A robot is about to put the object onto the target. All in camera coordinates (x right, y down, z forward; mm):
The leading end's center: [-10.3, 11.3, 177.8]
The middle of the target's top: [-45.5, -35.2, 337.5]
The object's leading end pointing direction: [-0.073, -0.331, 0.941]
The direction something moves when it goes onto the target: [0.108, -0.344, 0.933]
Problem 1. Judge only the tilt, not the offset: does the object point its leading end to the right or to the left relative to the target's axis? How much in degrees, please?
10° left
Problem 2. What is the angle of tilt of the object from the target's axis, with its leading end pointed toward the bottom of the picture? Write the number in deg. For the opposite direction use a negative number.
1
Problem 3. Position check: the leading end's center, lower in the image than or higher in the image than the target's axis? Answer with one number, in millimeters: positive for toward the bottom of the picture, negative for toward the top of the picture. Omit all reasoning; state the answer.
-11.6
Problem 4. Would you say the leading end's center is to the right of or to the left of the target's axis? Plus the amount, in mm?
52.9 mm right
